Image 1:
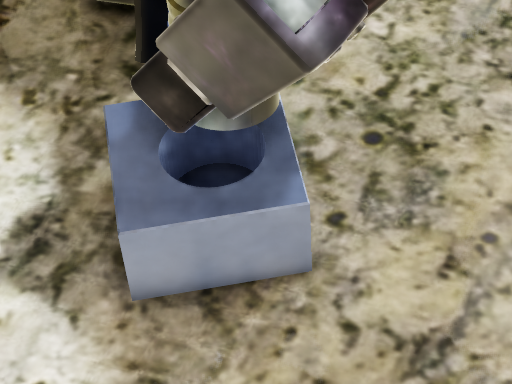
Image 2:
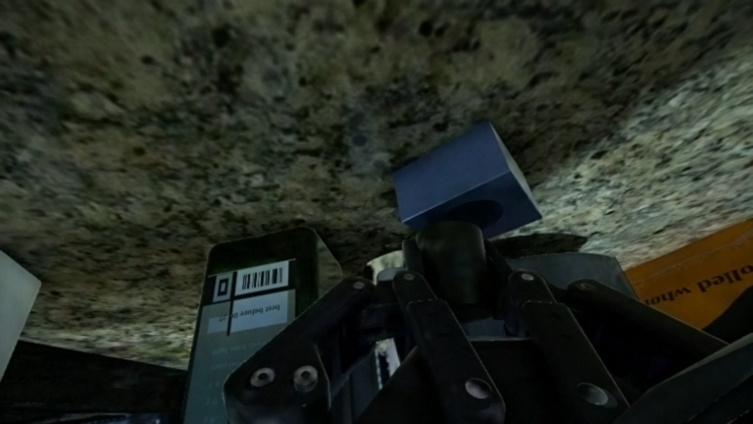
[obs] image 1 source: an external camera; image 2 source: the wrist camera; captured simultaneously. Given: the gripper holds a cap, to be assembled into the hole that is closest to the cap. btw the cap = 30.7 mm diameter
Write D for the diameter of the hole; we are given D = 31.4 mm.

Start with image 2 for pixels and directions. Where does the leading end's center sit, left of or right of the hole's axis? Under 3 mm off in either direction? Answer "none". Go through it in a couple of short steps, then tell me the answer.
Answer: Leading end at (448, 236), hole at (471, 218)
Gap along the axis ≈ 7.7 mm
Pushed straight in, it lands at (444, 222)
Its miss has a component of 26.7 px left
Scale that way ≈ 2.09 px/mm
Offset = 26.7 / 2.09 = 12.8 mm
Answer: left
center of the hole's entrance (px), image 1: (212, 148)
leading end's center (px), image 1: (227, 99)
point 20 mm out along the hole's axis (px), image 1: (206, 97)
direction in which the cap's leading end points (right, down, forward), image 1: [0.02, 0.77, 0.64]
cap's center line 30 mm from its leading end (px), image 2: (454, 298)
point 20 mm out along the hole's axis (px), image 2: (483, 255)
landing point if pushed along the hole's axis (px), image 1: (228, 118)
